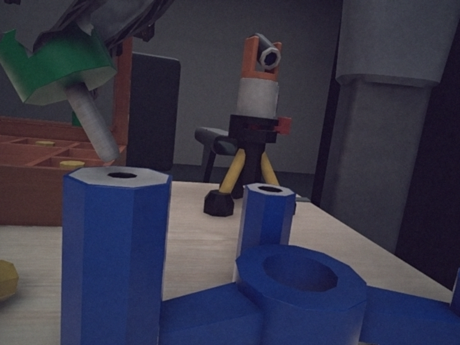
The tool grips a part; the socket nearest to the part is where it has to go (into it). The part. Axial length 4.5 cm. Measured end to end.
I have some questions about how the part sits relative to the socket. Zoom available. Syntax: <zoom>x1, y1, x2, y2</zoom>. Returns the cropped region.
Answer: <zoom>30, 70, 160, 200</zoom>
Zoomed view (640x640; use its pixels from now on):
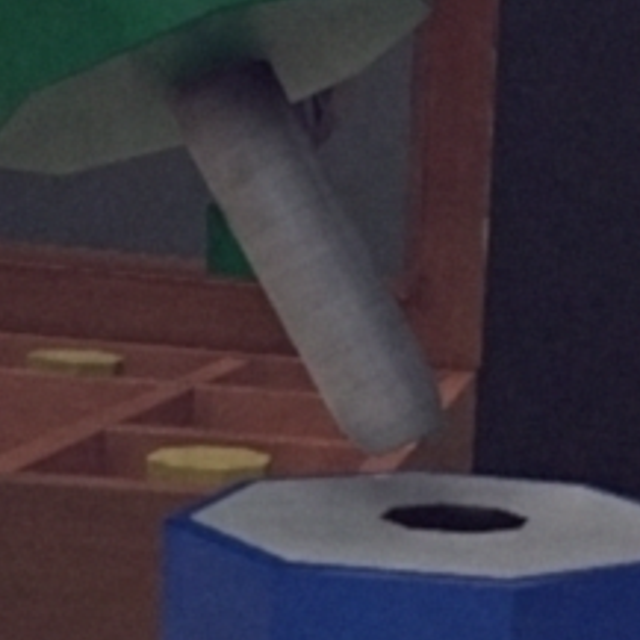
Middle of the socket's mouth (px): [456, 517]
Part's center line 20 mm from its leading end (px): [274, 189]
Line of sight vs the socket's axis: 78°
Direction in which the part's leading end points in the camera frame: [0.41, 0.89, 0.19]
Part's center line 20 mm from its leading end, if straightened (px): [423, 166]
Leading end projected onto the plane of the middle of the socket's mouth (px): [406, 521]
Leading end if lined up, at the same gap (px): [459, 443]
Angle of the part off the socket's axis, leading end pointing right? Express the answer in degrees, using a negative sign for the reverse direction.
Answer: +29
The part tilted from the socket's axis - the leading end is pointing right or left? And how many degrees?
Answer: Right, 29°
